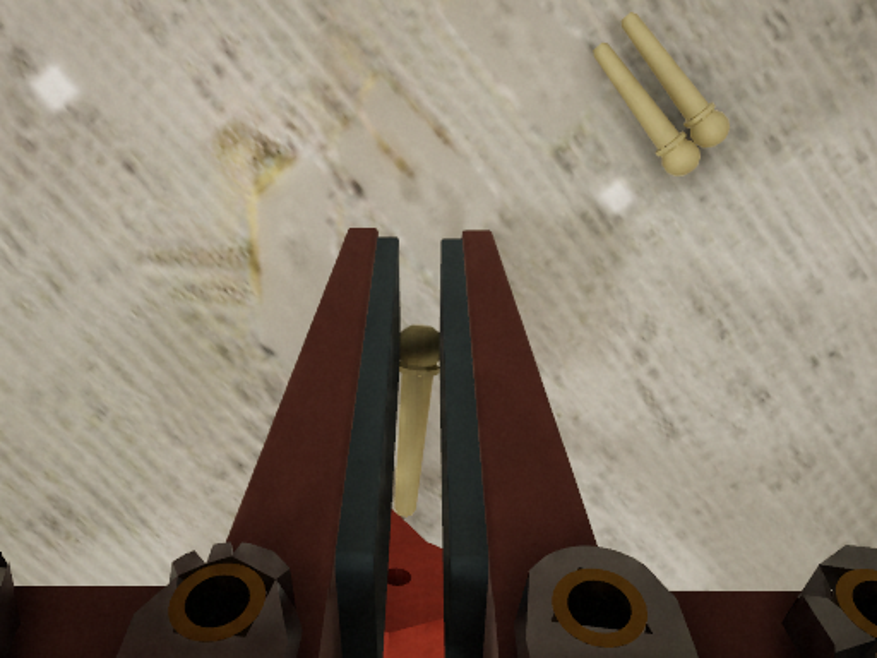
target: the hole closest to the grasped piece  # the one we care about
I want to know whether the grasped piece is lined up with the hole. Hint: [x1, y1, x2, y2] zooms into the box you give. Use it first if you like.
[260, 230, 650, 620]
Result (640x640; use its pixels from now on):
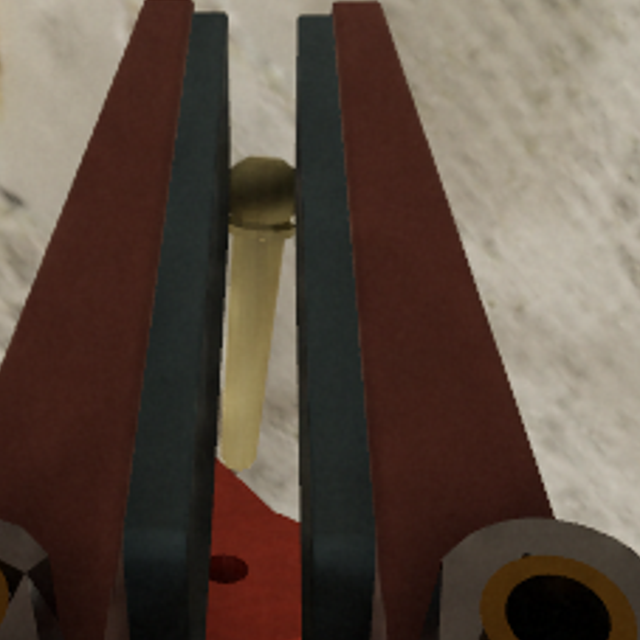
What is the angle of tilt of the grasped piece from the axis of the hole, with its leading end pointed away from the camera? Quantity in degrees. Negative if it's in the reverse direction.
-7
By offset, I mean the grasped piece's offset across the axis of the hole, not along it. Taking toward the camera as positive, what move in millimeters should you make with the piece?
-6 mm
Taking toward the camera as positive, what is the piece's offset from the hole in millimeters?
6 mm
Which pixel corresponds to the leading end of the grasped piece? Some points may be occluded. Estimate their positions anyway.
(237, 465)
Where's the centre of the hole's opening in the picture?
(223, 568)
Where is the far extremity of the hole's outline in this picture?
(225, 554)
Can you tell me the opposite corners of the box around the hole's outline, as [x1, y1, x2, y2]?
[199, 554, 248, 583]
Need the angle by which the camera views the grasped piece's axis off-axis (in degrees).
67°
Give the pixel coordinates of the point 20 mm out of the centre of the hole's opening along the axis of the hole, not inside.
(239, 394)
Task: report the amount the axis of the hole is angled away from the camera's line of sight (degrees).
56°
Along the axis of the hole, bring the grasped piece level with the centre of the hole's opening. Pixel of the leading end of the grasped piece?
(225, 604)
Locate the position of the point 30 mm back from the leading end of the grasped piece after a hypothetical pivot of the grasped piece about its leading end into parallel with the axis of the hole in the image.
(263, 166)
